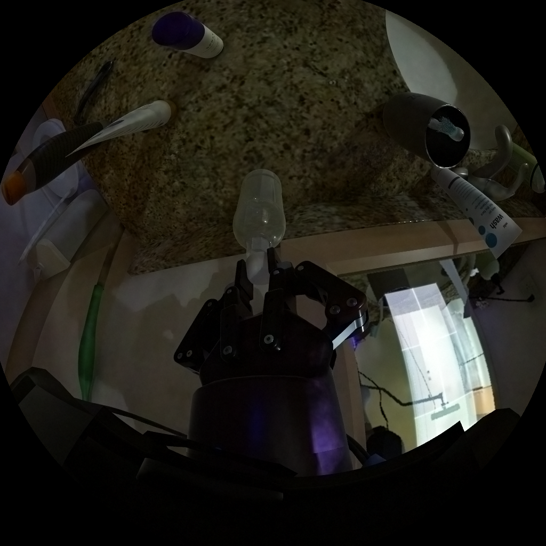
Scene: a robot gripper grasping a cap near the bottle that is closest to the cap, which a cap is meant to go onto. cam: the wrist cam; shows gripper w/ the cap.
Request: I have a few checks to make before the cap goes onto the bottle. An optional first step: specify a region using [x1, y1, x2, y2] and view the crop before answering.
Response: [200, 190, 300, 290]
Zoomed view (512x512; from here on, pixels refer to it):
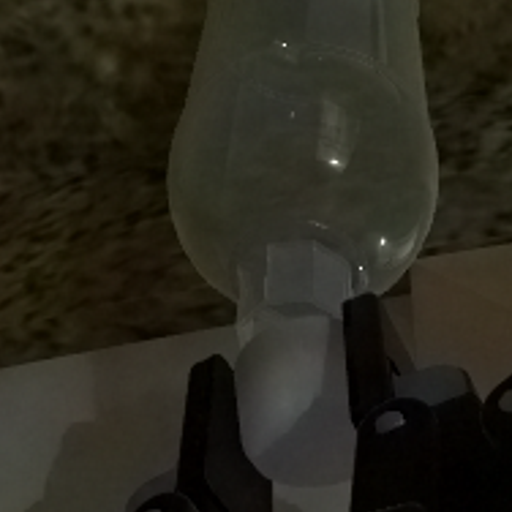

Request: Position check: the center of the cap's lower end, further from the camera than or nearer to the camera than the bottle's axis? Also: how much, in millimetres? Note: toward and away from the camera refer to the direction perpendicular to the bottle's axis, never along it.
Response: 5.2 mm further

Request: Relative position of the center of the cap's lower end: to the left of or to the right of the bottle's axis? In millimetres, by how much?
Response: 2.6 mm right

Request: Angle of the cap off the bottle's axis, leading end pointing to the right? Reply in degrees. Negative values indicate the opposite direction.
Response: -8
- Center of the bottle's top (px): (295, 338)
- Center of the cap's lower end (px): (307, 368)
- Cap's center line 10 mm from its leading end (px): (313, 408)
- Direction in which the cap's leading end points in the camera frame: [-0.15, -0.77, 0.61]
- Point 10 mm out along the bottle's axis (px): (293, 378)
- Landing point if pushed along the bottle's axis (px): (307, 358)
